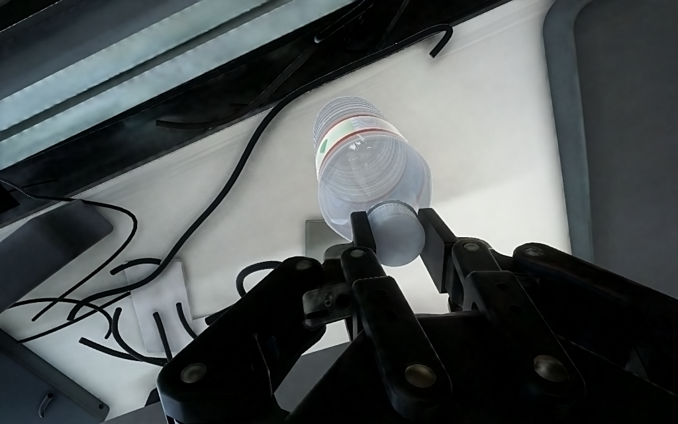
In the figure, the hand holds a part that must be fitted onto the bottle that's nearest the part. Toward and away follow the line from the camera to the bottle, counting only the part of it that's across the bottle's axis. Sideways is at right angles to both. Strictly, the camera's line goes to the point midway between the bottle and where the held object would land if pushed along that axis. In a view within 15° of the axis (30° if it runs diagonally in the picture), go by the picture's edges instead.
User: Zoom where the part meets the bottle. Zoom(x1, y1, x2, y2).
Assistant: zoom(340, 170, 450, 280)
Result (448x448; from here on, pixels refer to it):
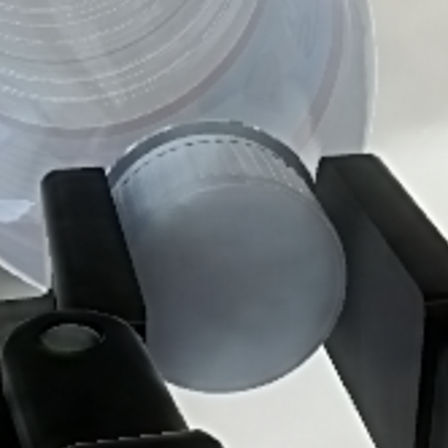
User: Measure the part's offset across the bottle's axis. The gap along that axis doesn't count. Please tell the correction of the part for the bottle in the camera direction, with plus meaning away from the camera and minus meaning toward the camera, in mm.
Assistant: +2 mm
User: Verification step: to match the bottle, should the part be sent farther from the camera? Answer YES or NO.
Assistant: YES
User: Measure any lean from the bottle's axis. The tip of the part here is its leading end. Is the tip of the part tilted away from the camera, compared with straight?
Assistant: Yes
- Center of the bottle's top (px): (193, 206)
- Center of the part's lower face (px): (202, 229)
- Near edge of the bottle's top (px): (158, 125)
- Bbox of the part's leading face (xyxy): [83, 117, 321, 336]
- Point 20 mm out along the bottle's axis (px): (231, 291)
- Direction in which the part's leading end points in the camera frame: [-0.04, -0.36, 0.93]
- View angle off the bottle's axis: 30.5°
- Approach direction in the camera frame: [-0.09, -0.44, 0.89]
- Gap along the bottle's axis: 9 mm
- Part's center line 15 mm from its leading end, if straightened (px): (232, 297)
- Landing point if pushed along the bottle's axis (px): (187, 195)
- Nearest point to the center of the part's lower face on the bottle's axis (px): (208, 240)
